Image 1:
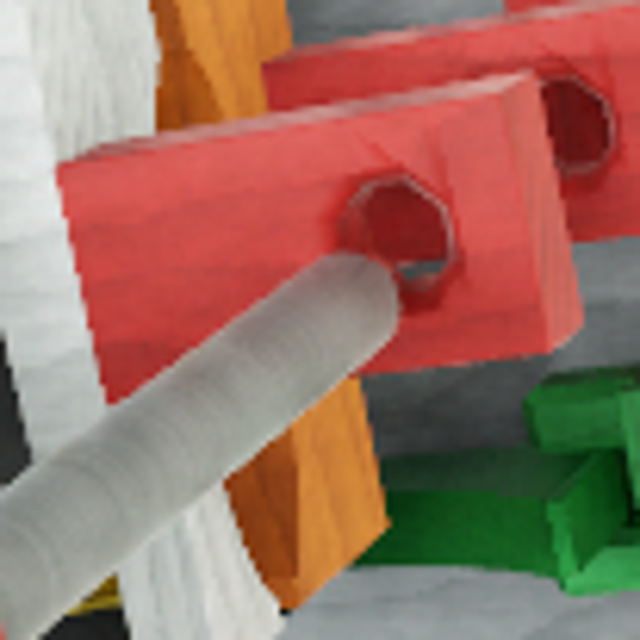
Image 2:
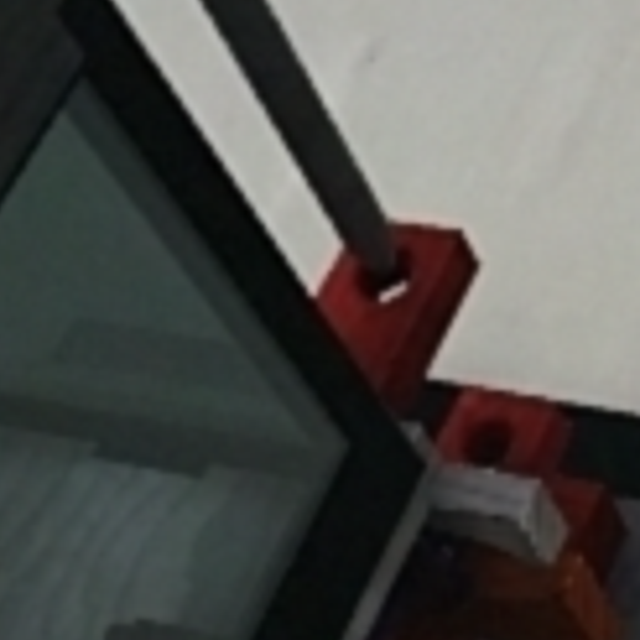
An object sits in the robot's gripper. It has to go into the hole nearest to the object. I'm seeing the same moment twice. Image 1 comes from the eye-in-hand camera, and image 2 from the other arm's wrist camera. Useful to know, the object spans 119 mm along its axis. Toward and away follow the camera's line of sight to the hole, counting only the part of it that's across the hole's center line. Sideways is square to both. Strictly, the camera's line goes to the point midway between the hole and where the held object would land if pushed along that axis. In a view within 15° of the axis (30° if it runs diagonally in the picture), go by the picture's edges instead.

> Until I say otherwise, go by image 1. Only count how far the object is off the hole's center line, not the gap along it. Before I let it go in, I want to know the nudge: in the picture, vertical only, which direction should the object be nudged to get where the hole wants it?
Up
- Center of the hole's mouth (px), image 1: [387, 243]
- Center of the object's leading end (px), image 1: [373, 284]
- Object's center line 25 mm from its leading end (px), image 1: [257, 374]
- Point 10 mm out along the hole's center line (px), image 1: [341, 274]
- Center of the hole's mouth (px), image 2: [381, 274]
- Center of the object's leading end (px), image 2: [385, 266]
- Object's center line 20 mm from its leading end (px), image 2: [333, 175]
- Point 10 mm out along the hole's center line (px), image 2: [355, 231]
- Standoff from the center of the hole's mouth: 2.9 mm
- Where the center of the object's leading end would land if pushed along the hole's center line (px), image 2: [392, 278]
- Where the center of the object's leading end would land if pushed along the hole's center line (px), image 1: [386, 275]
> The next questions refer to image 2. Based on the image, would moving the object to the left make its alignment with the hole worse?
No
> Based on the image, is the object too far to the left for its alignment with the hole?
No
